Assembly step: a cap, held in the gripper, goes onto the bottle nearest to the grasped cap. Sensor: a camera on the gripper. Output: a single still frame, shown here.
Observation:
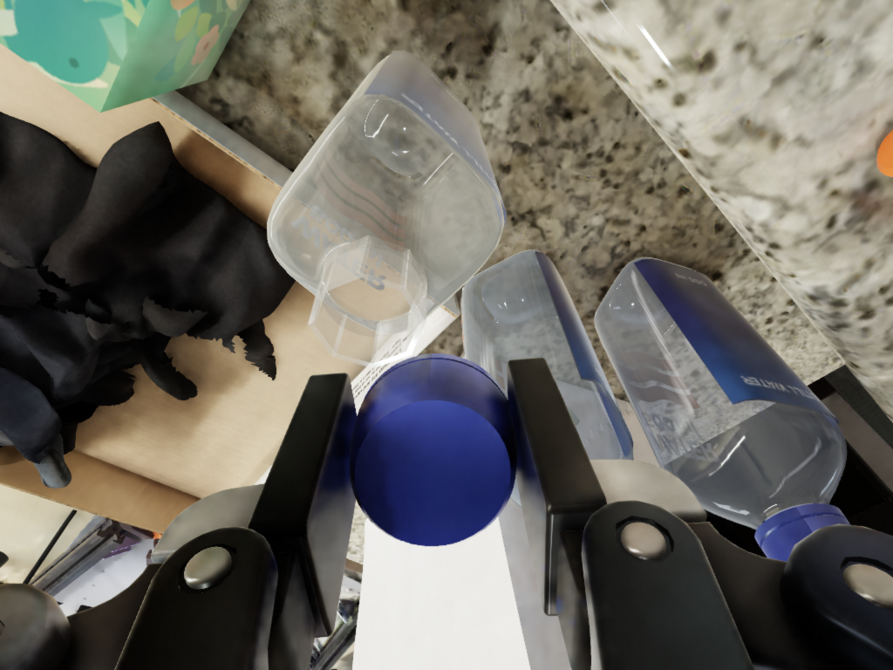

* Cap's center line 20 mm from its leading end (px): x=432, y=471
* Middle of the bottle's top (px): x=367, y=323
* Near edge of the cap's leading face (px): x=446, y=352
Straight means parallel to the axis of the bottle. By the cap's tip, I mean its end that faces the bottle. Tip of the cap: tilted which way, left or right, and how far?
4° to the right
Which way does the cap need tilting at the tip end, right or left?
Left
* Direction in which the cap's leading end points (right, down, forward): [0.00, -0.16, 0.99]
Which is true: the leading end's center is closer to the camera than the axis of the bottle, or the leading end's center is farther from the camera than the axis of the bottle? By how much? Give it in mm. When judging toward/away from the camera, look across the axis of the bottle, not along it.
Farther, 10.6 mm
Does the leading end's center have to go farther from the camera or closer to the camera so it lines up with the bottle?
Closer
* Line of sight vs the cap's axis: 20°
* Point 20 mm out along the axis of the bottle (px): x=354, y=385
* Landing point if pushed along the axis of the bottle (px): x=435, y=365
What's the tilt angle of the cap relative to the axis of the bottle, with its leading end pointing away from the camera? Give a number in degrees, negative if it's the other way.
27
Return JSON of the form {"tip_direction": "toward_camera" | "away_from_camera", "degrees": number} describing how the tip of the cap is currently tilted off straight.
{"tip_direction": "away_from_camera", "degrees": 27}
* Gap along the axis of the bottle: 19.3 mm
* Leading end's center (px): x=435, y=427
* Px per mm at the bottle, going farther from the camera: 3.7
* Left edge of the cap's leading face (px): x=357, y=420
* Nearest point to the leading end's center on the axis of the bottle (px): x=355, y=383
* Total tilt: 28°
